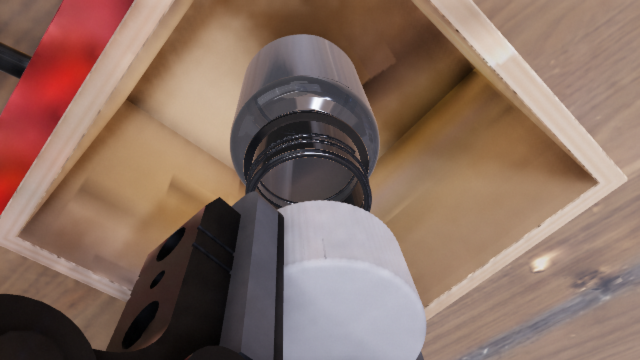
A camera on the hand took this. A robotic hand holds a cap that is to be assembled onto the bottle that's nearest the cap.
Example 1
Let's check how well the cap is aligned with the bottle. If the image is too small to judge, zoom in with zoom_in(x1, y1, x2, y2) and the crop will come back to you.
zoom_in(130, 20, 470, 360)
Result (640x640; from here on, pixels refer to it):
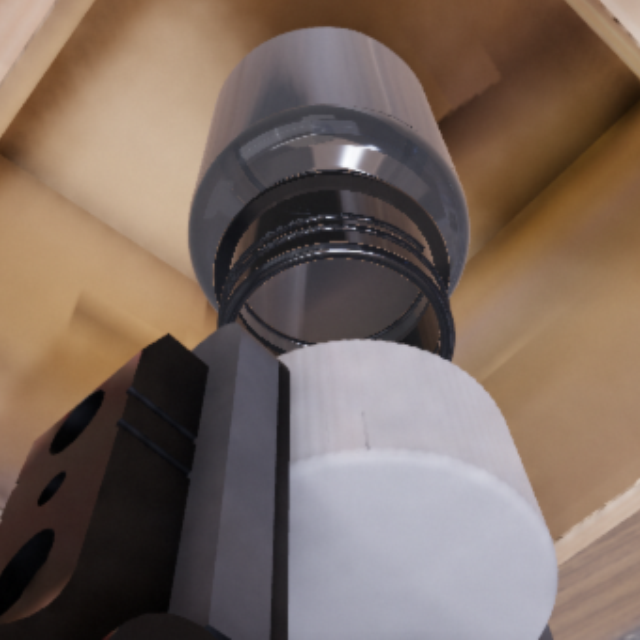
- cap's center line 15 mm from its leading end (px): [363, 581]

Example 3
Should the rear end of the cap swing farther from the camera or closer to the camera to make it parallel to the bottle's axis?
farther

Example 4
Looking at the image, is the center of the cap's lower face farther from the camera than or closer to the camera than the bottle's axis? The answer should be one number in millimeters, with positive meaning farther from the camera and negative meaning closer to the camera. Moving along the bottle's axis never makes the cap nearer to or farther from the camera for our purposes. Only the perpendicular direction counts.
+1

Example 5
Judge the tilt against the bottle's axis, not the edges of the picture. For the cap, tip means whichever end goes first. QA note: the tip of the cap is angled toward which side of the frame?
Left

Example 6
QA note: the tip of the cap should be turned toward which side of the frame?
Right
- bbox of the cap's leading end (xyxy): [186, 339, 512, 594]
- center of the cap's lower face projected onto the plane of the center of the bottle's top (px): [342, 355]
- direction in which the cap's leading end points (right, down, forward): [-0.09, -0.47, 0.88]
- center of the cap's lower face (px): [351, 478]
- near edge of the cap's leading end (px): [341, 338]
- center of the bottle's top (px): [337, 351]
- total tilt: 5°
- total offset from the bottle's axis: 1 mm
